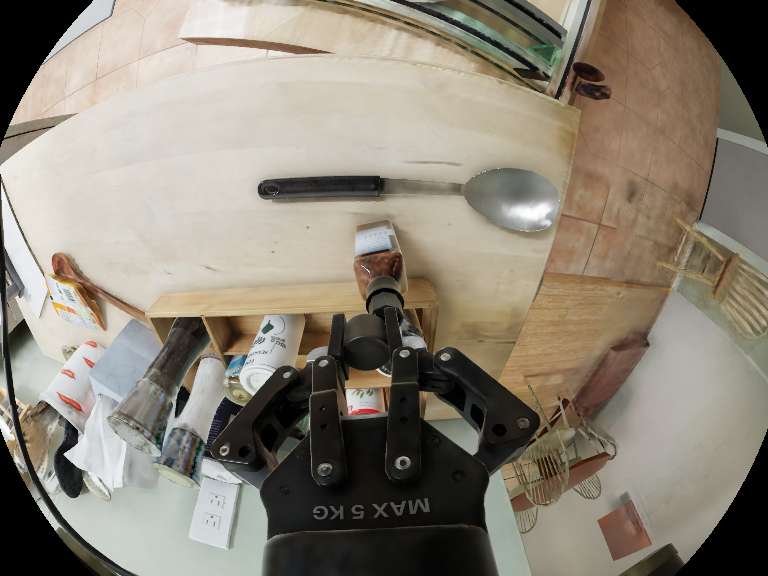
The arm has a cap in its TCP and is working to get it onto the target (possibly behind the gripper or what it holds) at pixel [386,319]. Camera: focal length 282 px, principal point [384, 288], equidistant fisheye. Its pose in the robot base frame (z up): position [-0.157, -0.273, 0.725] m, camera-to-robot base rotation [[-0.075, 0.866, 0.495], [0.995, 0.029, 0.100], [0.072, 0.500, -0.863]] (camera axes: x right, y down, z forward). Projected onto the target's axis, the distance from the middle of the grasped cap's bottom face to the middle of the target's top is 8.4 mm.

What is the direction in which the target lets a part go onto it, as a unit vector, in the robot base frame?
[0.00, 0.00, -1.00]

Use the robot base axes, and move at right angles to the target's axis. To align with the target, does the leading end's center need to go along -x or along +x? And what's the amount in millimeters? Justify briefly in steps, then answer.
Move right ≈ 13.1 mm, along [-0.13, 0.99, 0.00]
Move to the far side ≈ -1.5 mm, along [0.99, 0.13, 0.00]
x: 13.1 × -0.13 + -1.5 × 0.99 = -3.2 mm
=> -x, 3.2 mm

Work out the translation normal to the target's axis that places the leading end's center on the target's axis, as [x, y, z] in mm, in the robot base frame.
[-3.1, 12.8, 0.0]

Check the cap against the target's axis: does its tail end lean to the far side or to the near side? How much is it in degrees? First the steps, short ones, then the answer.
Leading end at [366, 331]
20 mm back along its center line: [367, 354]
If it were straight, that would be at [366, 354]
The difference has a component of 0.1 px to the far side
At about 1.33 px/mm, that's 0.1 / 1.33 = 0.1 mm
Its tail end leans asin(0.1 / 20) = 0° that way
=> 0°

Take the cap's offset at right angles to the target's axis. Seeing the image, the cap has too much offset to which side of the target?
The left
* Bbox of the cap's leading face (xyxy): [344, 313, 387, 347]
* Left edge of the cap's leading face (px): [344, 333]
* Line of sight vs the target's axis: 37°
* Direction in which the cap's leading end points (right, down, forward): [-0.08, -0.50, 0.86]
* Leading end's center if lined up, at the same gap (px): [387, 327]
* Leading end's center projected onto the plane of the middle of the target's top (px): [365, 322]
